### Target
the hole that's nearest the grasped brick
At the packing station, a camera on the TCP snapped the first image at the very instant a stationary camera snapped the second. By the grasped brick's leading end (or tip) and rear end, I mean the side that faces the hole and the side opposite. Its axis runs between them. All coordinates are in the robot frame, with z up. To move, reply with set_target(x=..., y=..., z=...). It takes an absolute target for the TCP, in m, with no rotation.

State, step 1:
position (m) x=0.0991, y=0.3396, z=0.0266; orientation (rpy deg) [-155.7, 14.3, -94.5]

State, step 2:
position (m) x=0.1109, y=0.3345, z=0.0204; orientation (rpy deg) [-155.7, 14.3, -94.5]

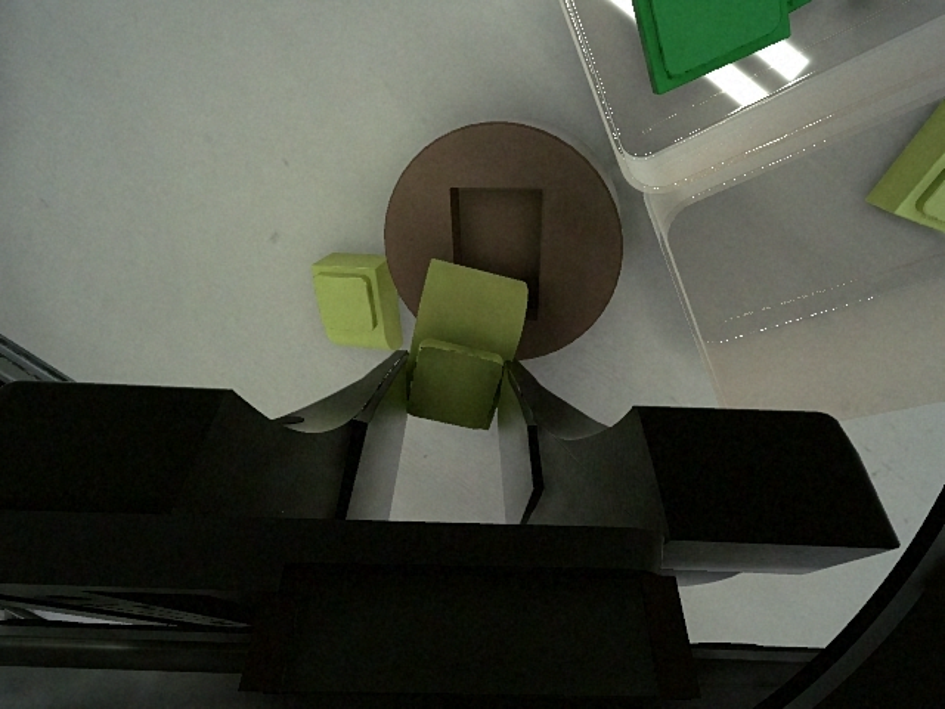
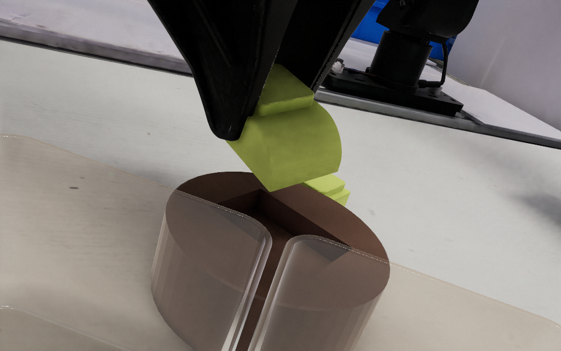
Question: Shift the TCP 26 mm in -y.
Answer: set_target(x=0.1109, y=0.3085, z=0.0204)
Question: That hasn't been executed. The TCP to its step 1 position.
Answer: set_target(x=0.0991, y=0.3396, z=0.0266)
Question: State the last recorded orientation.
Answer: [-155.7, 14.3, -94.5]
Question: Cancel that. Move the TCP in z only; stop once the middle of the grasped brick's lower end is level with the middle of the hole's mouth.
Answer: set_target(x=0.1109, y=0.3345, z=-0.0044)
